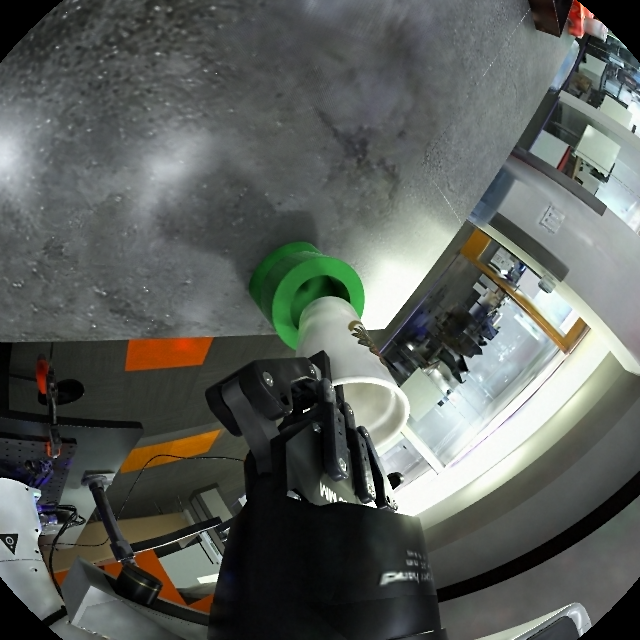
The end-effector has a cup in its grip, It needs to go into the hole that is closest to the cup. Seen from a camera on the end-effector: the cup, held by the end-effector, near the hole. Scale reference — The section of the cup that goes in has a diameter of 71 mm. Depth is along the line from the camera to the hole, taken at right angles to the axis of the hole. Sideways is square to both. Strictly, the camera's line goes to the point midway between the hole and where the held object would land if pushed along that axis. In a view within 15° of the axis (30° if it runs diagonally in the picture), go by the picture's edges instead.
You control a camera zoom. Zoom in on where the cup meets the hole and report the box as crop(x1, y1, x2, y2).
crop(260, 250, 450, 440)
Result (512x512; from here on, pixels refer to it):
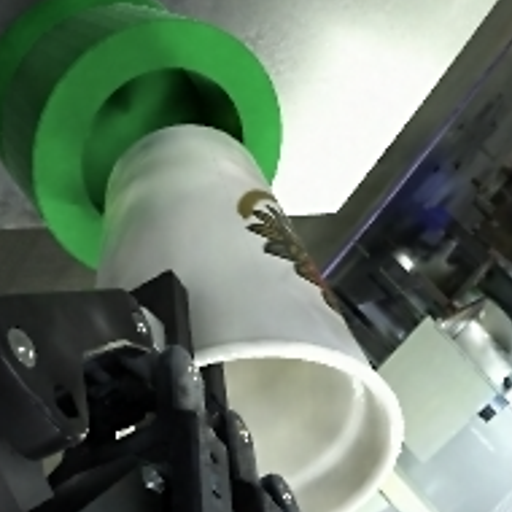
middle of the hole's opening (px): [166, 155]
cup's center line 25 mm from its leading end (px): [190, 225]
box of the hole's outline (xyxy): [81, 67, 243, 237]
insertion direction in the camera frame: [-0.40, -0.32, 0.86]
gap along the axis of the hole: 12.1 mm
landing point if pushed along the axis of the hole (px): [172, 184]
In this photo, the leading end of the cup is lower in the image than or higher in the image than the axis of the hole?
lower
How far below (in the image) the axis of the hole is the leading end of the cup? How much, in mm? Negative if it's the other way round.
+8.5
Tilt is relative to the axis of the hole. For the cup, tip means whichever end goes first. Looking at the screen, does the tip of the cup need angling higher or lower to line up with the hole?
Lower
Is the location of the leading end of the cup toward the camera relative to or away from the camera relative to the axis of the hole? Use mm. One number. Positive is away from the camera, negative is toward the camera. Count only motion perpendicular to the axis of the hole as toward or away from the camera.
+10.9
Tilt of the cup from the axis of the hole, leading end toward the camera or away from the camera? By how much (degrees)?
8° away
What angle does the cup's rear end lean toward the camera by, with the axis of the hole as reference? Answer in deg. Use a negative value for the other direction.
+8
